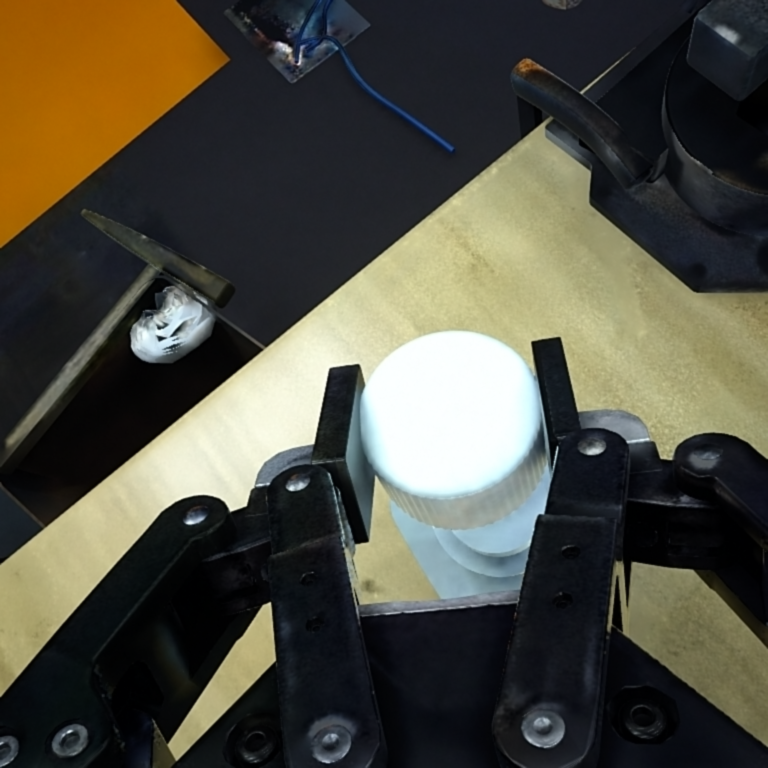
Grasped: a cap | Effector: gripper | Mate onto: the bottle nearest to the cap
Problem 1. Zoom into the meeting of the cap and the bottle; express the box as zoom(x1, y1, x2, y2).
zoom(360, 280, 660, 580)
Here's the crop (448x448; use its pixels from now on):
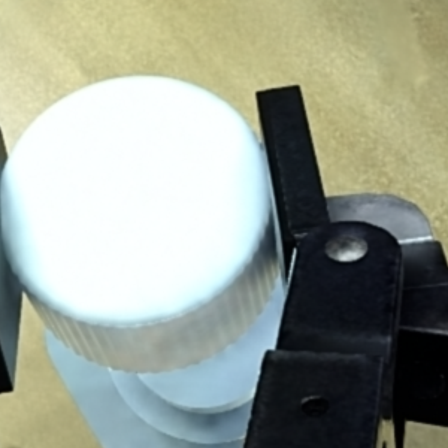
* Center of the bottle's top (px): x=200, y=328
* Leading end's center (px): x=150, y=249
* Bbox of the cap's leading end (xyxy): [24, 135, 282, 374]
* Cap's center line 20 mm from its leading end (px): x=129, y=193
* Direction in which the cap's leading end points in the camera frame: [0.23, 0.46, 0.86]
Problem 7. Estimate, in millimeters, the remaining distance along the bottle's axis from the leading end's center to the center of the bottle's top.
Hard to tell from nearly end-on: roughly 17 to 41 mm. A side view would settle it.
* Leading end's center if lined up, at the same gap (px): x=180, y=294
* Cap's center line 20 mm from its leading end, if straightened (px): x=132, y=218
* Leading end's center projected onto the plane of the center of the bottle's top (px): x=173, y=288
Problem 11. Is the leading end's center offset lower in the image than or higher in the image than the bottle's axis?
Higher
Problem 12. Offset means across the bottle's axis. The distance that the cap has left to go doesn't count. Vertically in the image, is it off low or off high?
High
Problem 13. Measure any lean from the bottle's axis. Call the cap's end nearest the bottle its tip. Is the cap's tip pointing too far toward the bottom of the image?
Yes
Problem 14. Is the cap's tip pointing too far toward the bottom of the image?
Yes
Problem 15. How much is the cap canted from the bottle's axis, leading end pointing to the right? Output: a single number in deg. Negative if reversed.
1.2
